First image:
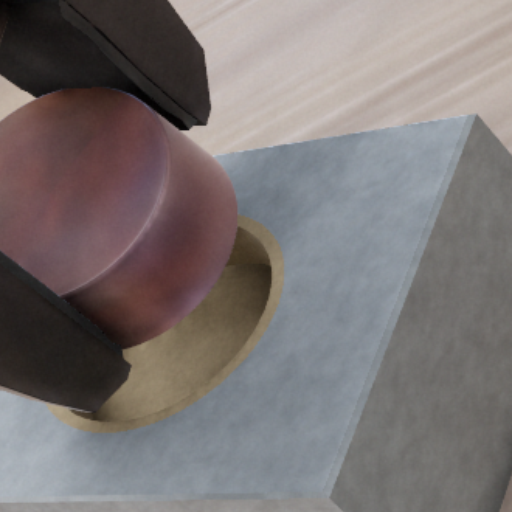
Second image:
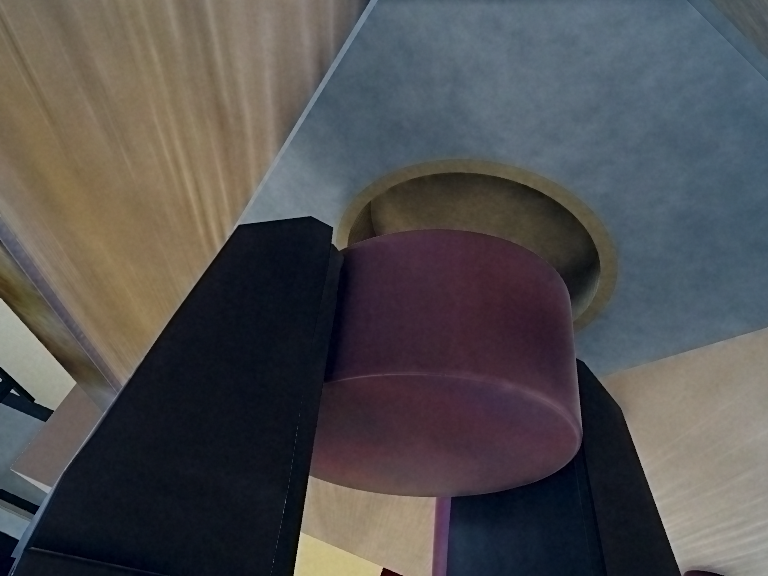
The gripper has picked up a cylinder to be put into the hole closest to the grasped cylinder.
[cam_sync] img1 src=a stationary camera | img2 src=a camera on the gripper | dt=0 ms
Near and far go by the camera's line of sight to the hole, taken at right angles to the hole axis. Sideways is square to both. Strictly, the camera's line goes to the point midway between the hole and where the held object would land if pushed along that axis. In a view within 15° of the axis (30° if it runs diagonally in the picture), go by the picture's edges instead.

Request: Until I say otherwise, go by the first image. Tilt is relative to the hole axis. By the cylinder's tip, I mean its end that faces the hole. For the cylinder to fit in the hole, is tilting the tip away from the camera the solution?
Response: No

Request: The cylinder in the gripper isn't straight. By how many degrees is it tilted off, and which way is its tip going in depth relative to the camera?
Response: 12°, tip away from the camera

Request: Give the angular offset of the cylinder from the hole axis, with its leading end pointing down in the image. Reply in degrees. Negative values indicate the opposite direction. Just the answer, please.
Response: -6
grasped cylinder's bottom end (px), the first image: x=123, y=245
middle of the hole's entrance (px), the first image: x=156, y=320
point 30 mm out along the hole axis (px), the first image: x=29, y=198
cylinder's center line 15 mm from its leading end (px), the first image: x=60, y=200
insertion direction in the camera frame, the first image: [0.61, 0.58, 0.54]
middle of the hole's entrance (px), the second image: x=461, y=273
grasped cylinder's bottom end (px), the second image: x=421, y=323
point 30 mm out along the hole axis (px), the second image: x=393, y=455
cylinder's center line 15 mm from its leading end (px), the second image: x=411, y=429
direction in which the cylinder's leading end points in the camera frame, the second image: [0.12, -0.80, 0.59]
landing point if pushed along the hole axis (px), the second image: x=449, y=253
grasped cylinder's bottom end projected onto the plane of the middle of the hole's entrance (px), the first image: x=177, y=297

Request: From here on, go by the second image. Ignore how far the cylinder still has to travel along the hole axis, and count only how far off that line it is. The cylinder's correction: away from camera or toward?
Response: Away from the camera.

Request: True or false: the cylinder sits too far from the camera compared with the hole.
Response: False
